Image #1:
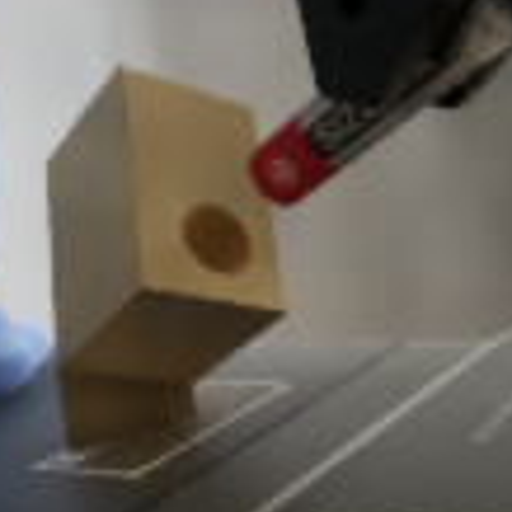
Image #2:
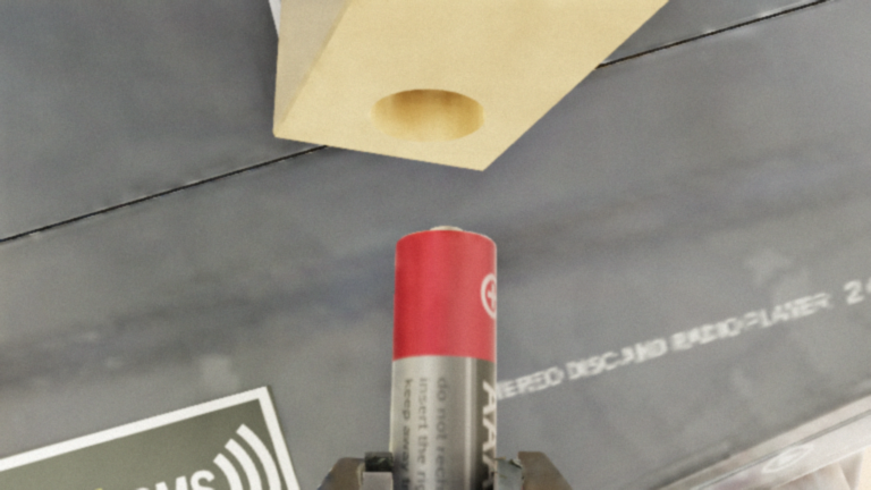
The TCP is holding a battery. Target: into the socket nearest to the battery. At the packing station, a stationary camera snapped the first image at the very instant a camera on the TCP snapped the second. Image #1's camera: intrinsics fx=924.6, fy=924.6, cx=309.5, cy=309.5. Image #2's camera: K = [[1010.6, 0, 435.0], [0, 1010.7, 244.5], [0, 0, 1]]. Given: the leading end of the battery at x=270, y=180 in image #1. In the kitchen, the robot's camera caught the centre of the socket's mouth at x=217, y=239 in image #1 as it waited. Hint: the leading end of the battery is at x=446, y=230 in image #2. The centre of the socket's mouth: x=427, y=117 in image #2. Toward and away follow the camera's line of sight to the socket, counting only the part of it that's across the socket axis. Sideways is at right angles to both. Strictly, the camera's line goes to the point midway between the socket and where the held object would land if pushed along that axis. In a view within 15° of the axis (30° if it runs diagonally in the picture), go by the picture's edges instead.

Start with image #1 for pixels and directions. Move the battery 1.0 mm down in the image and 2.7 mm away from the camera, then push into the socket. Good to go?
No. That move goes the wrong way. Swing the battery's rear end 2.9° up in the image and 2.2° away from the camera, pivoting on its leading end. Move the battery 1.0 mm down in the image and 2.7 mm towards the camera. Then push it straight in.
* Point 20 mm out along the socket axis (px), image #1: x=290, y=172
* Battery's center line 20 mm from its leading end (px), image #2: x=443, y=427
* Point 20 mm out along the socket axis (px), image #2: x=426, y=293
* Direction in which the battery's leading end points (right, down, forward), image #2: [0.02, -0.96, 0.27]
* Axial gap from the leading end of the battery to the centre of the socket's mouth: 13.9 mm
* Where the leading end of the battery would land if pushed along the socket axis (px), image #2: x=446, y=108
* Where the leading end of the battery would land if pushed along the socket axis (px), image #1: x=221, y=226
